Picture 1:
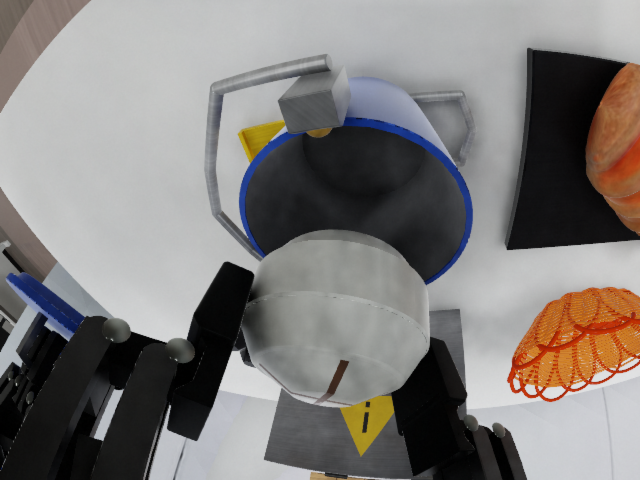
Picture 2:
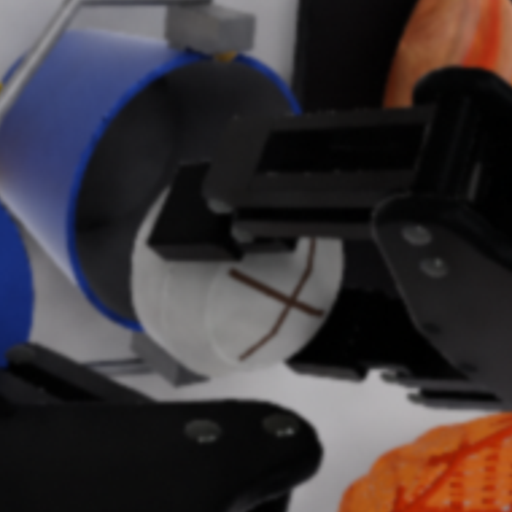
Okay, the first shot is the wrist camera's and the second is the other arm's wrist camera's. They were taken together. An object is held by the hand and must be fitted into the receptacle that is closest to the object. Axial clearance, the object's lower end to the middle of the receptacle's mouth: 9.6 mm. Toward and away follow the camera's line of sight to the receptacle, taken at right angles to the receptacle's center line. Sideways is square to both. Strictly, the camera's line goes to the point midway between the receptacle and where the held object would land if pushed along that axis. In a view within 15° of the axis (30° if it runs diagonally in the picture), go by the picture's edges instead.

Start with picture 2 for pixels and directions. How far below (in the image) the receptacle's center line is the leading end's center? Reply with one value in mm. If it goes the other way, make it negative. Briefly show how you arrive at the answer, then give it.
Leading end at [203, 242], receptacle at [195, 196]
Gap along the axis ≈ 9.6 mm
Pushed straight in, it lands at [180, 228]
Its miss has a component of 35.0 px down in the image
Scale that way ≈ 4.55 px/mm
Offset = 35.0 / 4.55 = 7.7 mm
So: 7.7
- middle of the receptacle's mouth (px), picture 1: [352, 231]
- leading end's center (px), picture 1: [343, 276]
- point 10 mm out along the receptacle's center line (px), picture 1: [348, 259]
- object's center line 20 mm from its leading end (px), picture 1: [332, 343]
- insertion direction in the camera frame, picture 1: [0.17, -0.70, 0.69]
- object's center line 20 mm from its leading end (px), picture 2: [252, 276]
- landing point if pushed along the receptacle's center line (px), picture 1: [347, 250]

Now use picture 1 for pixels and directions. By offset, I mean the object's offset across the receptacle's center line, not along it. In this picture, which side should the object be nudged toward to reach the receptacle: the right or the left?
It should be nudged toward the right.

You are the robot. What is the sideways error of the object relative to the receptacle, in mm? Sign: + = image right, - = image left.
-0.9 mm
